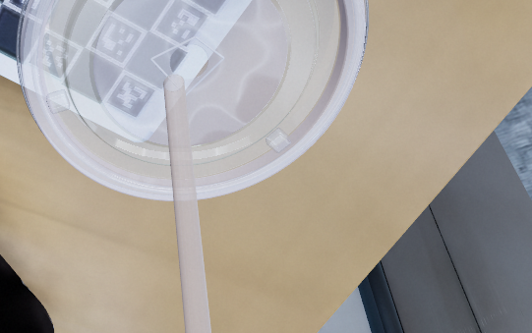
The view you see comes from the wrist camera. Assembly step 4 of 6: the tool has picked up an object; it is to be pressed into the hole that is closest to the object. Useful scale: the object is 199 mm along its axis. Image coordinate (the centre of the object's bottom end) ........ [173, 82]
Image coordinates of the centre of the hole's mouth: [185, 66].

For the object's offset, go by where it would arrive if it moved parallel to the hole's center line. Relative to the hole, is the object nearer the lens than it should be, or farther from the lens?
Nearer

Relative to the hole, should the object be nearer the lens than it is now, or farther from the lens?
Farther

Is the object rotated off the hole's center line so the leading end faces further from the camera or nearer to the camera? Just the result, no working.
Nearer

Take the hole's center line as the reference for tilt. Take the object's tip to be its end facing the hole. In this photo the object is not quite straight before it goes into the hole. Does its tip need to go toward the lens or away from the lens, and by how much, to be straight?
Away from the lens, 8°
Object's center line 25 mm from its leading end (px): [179, 144]
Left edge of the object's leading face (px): [162, 84]
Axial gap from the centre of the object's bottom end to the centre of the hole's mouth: 15.1 mm
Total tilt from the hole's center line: 9°
